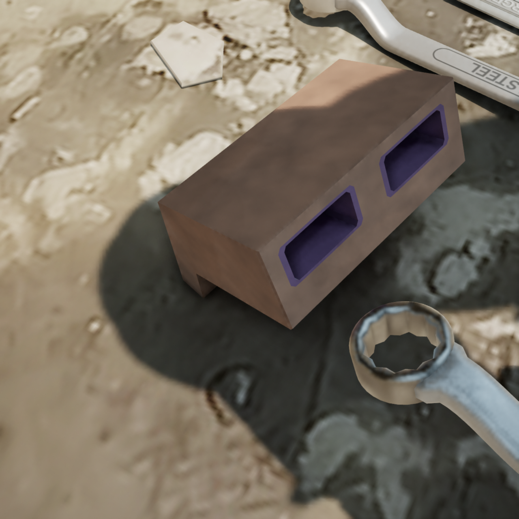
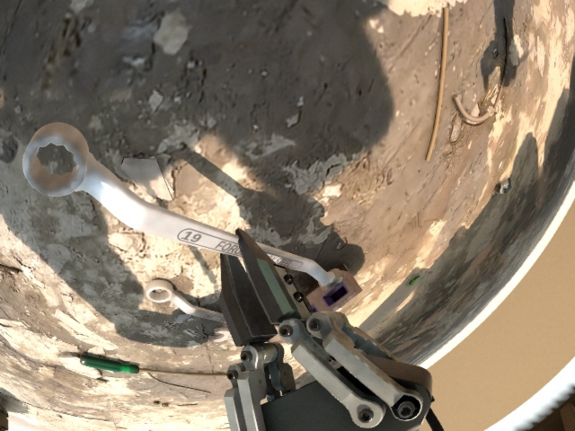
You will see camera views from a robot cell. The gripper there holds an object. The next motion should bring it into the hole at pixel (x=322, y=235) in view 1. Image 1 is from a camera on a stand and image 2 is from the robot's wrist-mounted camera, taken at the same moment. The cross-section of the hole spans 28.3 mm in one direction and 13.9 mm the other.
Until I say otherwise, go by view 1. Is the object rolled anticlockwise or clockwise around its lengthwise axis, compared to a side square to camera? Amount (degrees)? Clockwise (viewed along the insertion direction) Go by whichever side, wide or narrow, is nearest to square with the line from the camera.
27° clockwise

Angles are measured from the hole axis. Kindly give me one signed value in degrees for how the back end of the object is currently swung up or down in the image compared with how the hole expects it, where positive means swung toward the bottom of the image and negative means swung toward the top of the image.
+2°

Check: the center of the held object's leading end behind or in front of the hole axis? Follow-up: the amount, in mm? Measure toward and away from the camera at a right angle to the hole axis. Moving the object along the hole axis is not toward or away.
0 mm

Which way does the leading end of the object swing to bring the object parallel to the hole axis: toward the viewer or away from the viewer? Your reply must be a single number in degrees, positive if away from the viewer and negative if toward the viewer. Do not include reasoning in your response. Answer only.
4

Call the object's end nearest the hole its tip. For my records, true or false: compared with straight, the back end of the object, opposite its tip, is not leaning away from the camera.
False
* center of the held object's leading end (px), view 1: (363, 329)
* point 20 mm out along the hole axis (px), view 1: (375, 258)
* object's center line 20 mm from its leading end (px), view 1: (426, 365)
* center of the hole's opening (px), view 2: (335, 294)
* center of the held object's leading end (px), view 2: (334, 280)
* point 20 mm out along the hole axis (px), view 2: (330, 295)
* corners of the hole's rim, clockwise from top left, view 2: (322, 297), (341, 283), (347, 292), (329, 306)
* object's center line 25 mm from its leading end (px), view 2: (326, 278)
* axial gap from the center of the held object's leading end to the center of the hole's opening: 27 mm
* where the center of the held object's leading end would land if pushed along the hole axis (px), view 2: (341, 280)
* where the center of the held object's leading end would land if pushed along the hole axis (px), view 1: (294, 292)

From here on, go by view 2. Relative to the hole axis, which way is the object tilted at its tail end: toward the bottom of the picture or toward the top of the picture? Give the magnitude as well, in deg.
3° up

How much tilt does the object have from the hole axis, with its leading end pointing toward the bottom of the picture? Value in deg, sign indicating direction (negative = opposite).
3

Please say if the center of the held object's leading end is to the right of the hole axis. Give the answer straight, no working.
yes

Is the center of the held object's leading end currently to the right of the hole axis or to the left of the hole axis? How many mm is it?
7 mm right
